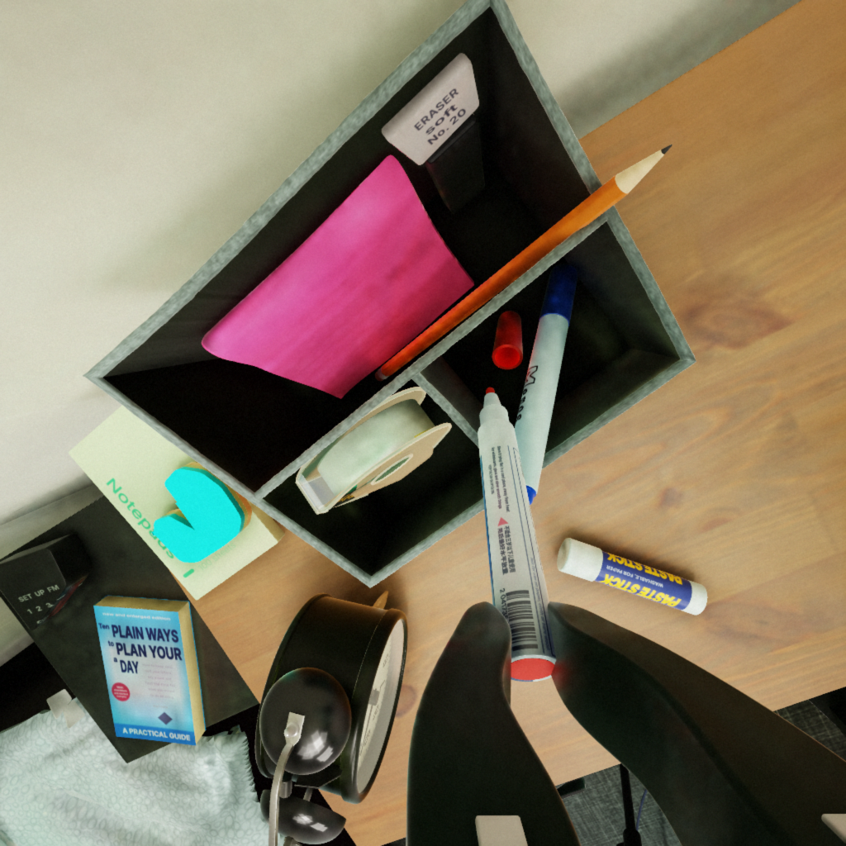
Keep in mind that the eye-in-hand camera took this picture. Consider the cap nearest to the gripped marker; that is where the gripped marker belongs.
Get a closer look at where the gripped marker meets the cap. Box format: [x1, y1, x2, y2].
[430, 310, 550, 430]
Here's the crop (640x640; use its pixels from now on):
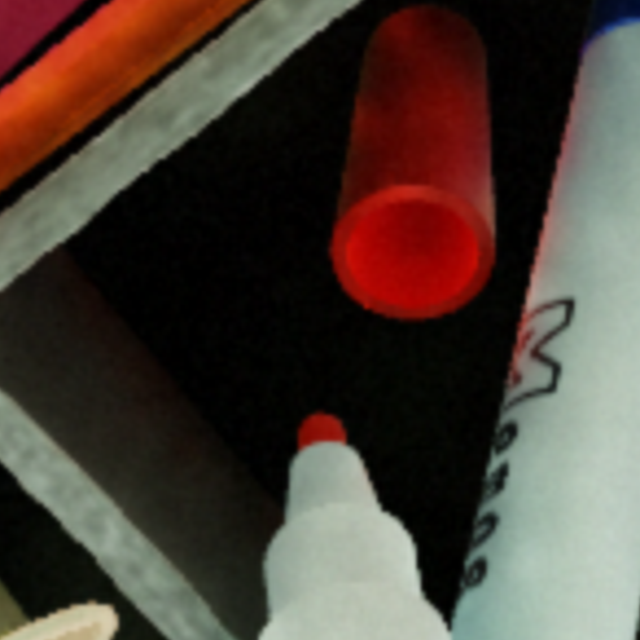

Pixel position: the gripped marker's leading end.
(320, 427)

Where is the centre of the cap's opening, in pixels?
(412, 254)

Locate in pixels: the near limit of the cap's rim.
(417, 199)

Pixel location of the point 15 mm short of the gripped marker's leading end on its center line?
(336, 538)

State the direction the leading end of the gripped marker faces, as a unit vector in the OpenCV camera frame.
[0.02, -0.65, 0.76]

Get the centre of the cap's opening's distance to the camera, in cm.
25.3 cm

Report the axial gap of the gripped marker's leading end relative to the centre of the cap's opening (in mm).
29.4

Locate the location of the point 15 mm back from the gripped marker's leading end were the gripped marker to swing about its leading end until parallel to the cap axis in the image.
(308, 542)

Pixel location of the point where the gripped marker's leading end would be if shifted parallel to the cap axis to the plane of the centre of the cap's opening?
(339, 230)

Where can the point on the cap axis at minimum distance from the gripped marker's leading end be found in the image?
(400, 453)

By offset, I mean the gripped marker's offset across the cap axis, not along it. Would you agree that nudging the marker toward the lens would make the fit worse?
Yes

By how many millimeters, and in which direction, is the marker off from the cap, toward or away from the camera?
2.2 mm toward the camera

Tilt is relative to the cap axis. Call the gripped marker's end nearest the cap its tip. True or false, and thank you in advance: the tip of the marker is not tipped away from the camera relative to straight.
False

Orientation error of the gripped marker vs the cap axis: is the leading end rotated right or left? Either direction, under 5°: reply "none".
left
